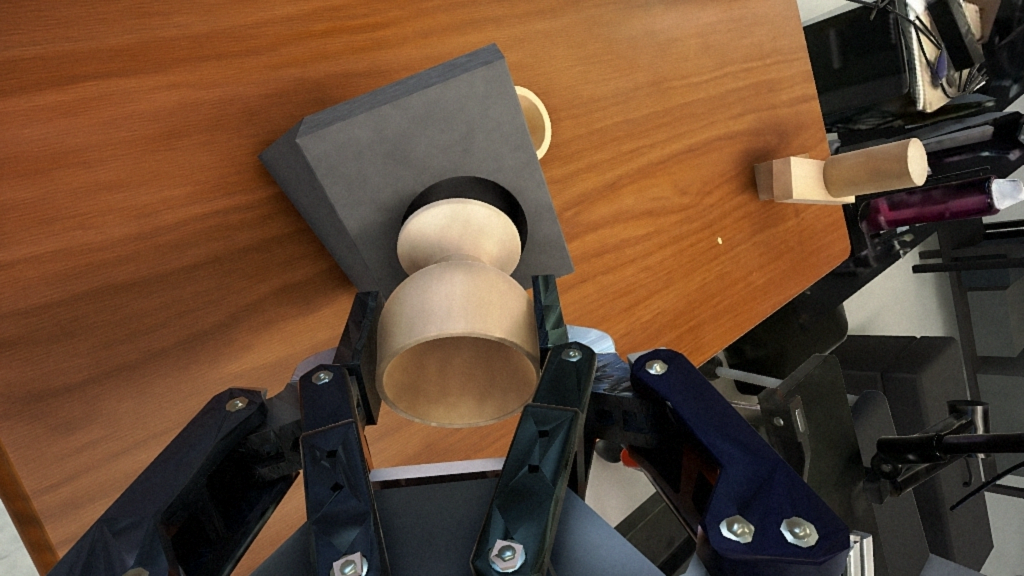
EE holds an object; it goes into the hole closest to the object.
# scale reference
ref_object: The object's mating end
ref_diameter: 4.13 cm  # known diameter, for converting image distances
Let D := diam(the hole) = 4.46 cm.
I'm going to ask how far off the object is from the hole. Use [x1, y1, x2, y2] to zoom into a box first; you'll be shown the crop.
[270, 150, 590, 470]
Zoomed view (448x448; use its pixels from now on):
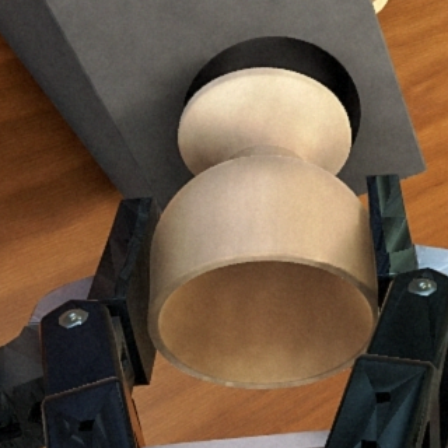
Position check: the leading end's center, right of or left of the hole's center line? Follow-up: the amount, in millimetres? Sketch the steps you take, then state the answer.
Leading end at (265, 131), hole at (272, 120)
Gap along the axis ≈ 6.7 mm
Pushed straight in, it lands at (262, 119)
Its miss has a component of 9.6 px left
Scale that way ≈ 4.02 px/mm
Offset = 9.6 / 4.02 = 2.4 mm
So: left, 2.4 mm
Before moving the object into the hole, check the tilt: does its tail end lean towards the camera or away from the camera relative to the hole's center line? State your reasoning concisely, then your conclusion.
Leading end at (265, 131)
50 mm back along its center line: (267, 298)
If it were straight, that would be at (288, 254)
The difference has a component of 44.6 px away from the camera
At about 3.95 px/mm, that's 44.6 / 3.95 = 11.3 mm
Its tail end leans asin(11.3 / 50) = 13° that way, so its leading end points towards the camera
So: away
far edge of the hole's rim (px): (287, 193)
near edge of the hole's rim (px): (256, 37)
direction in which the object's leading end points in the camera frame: [-0.07, -0.73, 0.68]
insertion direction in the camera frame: [-0.16, -0.53, 0.83]
